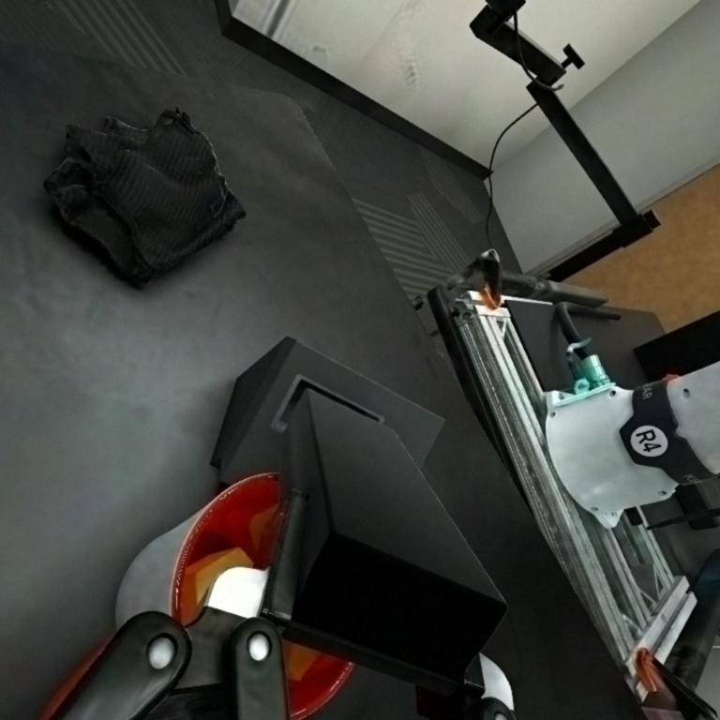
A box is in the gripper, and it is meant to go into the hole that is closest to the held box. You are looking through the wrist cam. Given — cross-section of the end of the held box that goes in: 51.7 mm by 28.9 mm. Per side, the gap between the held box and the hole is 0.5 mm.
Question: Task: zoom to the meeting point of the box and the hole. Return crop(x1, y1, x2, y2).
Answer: crop(280, 320, 660, 700)
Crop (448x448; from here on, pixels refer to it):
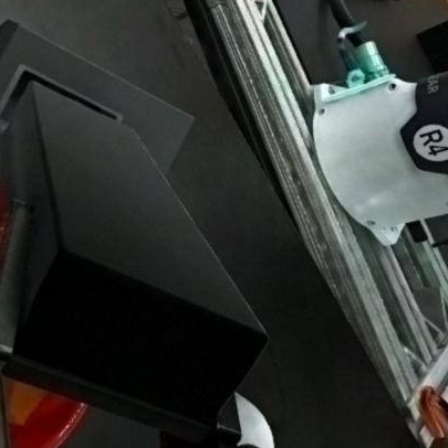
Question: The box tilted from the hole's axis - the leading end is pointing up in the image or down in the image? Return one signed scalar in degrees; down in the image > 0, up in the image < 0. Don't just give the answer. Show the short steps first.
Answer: Leading end at [68, 132]
50 mm back along its center line: [83, 184]
If it were straight, that would be at [100, 170]
The difference has a component of 13.7 px down in the image
At about 2.8 px/mm, that's 13.7 / 2.8 = 4.9 mm
Its back end leans asin(4.9 / 50) = 6° that way, so its leading end points up in the image
Answer: -6
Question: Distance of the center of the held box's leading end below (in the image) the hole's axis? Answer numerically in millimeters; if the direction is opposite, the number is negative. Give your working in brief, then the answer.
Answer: Leading end at [68, 132], hole at [57, 121]
Gap along the axis ≈ 24.7 mm
Pushed straight in, it lands at [56, 119]
Its miss has a component of 1.6 px up in the image
Scale that way ≈ 2.04 px/mm
Offset = 1.6 / 2.04 = 0.8 mm
Answer: -0.8
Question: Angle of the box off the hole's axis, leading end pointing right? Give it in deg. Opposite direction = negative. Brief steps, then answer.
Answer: Leading end at [68, 132]
50 mm back along its center line: [83, 184]
If it were straight, that would be at [100, 170]
The difference has a component of 16.4 px left
At about 2.81 px/mm, that's 16.4 / 2.81 = 5.8 mm
Its back end leans asin(5.8 / 50) = 7° that way, so its leading end points right
Answer: +7
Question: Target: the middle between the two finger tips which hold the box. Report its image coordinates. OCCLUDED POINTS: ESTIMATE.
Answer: [101, 253]
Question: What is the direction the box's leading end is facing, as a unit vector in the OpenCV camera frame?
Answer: [-0.15, -0.20, 0.97]
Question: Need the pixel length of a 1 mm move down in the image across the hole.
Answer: 2.0
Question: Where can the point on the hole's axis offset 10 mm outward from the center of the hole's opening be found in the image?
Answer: [62, 126]
